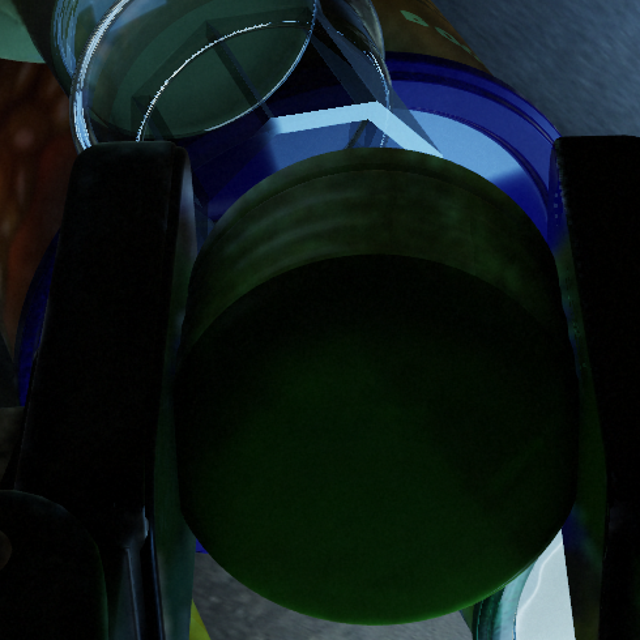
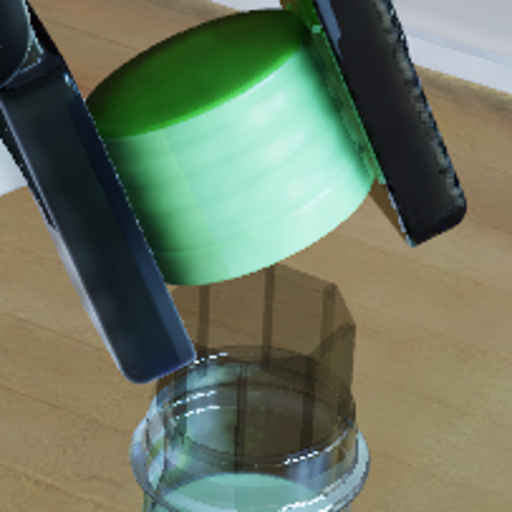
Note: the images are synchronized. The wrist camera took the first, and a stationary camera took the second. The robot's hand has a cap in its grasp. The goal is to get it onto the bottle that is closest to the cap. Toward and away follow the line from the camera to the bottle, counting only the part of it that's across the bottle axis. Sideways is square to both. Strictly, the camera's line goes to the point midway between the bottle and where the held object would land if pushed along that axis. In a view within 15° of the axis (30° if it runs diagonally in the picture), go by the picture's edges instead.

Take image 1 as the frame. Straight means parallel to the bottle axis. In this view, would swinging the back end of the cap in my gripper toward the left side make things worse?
Yes
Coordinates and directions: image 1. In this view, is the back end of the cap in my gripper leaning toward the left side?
Yes
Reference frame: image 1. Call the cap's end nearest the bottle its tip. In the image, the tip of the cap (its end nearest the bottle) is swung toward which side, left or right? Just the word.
right
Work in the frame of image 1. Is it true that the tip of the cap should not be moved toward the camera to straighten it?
No
